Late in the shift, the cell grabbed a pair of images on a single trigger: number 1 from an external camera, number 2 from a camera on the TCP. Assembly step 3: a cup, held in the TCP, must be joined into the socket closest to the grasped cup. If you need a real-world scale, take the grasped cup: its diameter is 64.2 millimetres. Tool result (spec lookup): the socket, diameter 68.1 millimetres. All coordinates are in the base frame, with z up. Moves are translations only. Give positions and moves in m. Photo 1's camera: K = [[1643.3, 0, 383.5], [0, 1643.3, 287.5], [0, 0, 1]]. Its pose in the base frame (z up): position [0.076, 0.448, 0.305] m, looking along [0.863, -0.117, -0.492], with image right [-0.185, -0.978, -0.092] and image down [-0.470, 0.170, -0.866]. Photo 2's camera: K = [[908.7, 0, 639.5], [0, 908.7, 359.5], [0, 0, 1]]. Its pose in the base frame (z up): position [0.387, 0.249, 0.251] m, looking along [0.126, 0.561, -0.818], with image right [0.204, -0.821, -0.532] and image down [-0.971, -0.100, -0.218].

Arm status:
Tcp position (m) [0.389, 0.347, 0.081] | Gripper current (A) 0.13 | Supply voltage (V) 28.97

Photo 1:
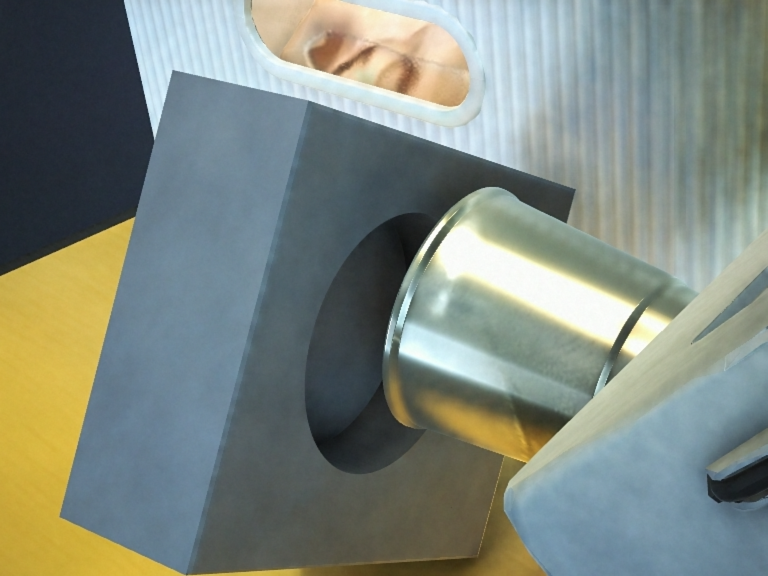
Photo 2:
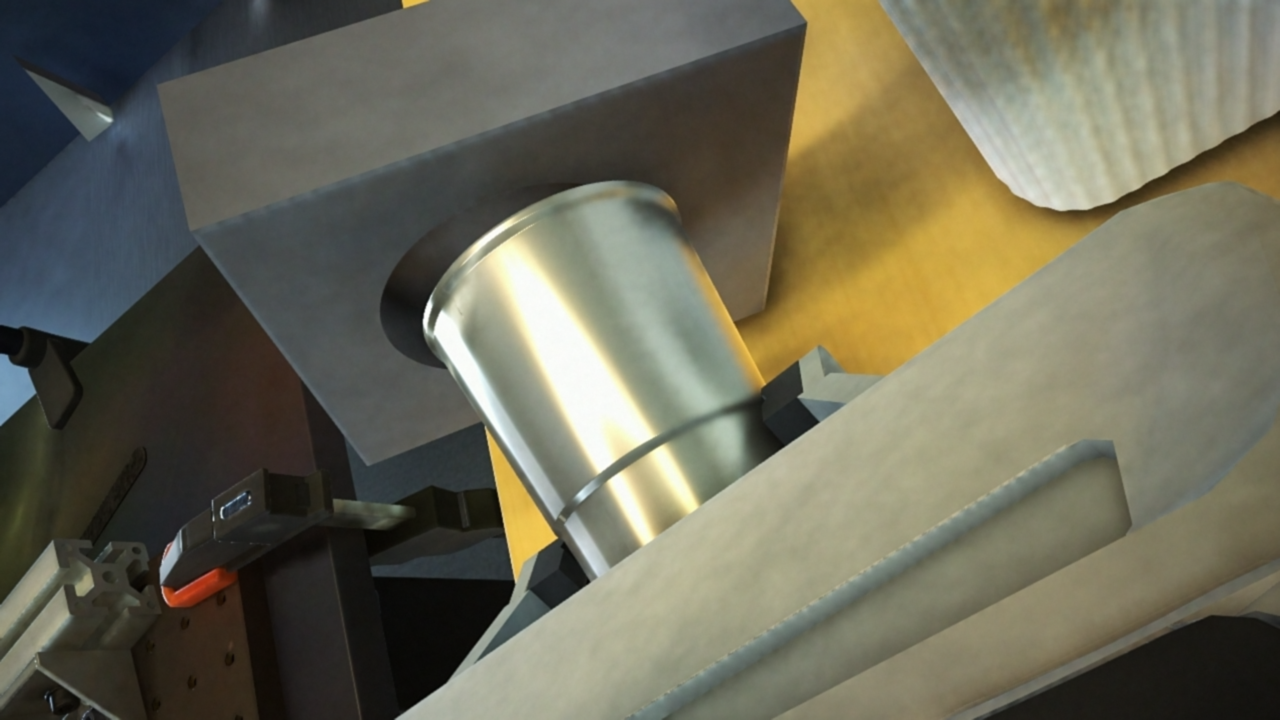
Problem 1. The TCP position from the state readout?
[0.389, 0.347, 0.081]
